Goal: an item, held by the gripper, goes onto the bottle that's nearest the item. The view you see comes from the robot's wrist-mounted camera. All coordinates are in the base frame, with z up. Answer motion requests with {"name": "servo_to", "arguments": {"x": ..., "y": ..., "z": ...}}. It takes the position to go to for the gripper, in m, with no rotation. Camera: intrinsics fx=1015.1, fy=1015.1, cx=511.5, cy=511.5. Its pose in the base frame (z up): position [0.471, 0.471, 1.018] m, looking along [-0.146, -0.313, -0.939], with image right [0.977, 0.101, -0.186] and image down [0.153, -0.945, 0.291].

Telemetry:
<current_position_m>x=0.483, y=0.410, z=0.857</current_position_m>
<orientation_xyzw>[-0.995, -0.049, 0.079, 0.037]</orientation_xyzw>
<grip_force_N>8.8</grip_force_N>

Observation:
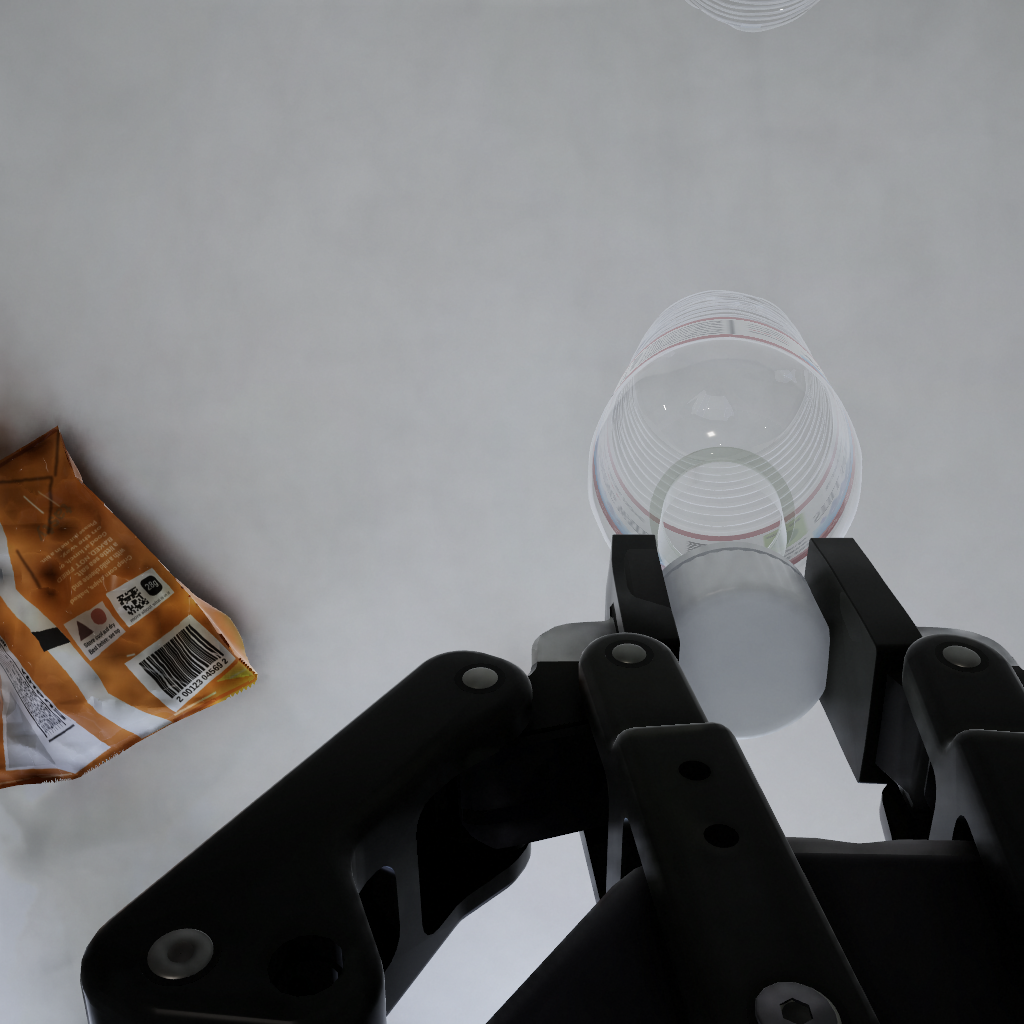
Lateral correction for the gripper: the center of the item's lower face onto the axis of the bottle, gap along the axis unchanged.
{"name": "servo_to", "arguments": {"x": 0.482, "y": 0.413, "z": 0.857}}

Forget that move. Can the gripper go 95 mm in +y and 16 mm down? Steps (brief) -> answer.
Now at x=0.483, y=0.410, z=0.857
Move by x=0.000, y=0.095, z=-0.016
x: 0.483 + 0.000 = 0.483
y: 0.410 + 0.095 = 0.505
z: 0.857 - 0.016 = 0.841
Final answer: {"name": "servo_to", "arguments": {"x": 0.483, "y": 0.505, "z": 0.841}}
